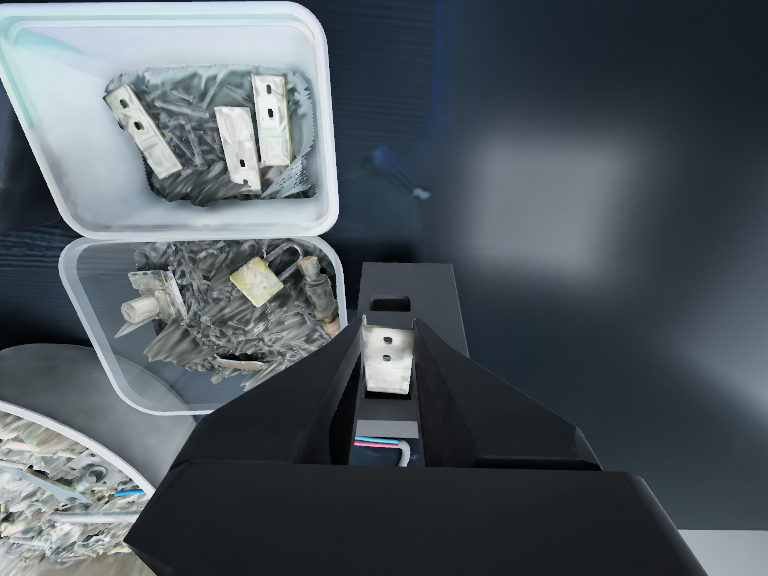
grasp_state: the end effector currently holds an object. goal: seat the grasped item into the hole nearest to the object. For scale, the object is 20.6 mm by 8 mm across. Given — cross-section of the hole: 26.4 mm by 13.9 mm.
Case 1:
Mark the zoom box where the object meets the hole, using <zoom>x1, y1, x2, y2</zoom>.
<zoom>330, 290, 480, 440</zoom>
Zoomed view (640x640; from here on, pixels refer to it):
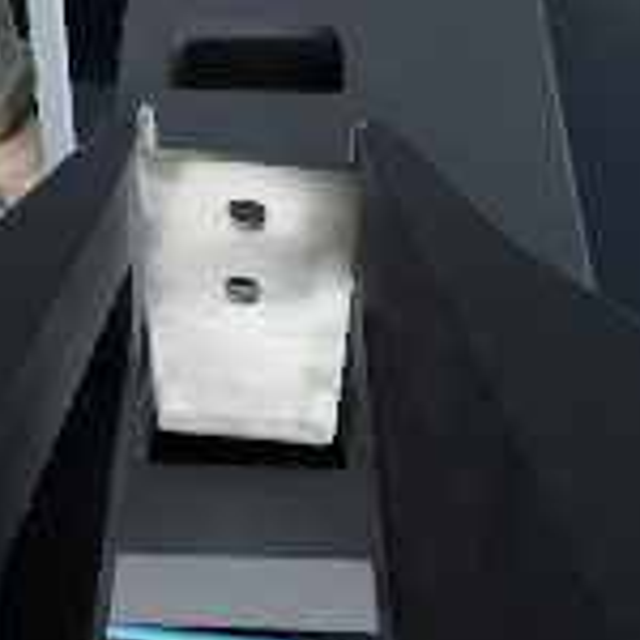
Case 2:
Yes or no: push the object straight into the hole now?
No. Turn the object 4° anticlockwise, as seen from its tail end. Then guide it straight in.
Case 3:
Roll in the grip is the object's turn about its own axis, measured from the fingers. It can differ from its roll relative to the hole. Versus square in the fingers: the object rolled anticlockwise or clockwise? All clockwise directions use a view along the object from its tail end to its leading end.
clockwise
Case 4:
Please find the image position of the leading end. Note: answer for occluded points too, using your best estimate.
(247, 407)
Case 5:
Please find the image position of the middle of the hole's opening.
(246, 410)
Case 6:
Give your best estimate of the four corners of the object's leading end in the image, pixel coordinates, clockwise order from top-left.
(166, 369), (335, 384), (332, 446), (158, 430)
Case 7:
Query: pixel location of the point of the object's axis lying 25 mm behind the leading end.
(248, 300)
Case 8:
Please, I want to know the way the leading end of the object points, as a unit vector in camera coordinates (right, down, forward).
[0.00, 0.68, 0.73]
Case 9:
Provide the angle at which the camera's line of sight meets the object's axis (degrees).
25
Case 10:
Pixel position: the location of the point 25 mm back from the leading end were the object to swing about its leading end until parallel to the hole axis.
(248, 294)
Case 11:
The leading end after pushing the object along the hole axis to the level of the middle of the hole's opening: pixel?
(247, 418)
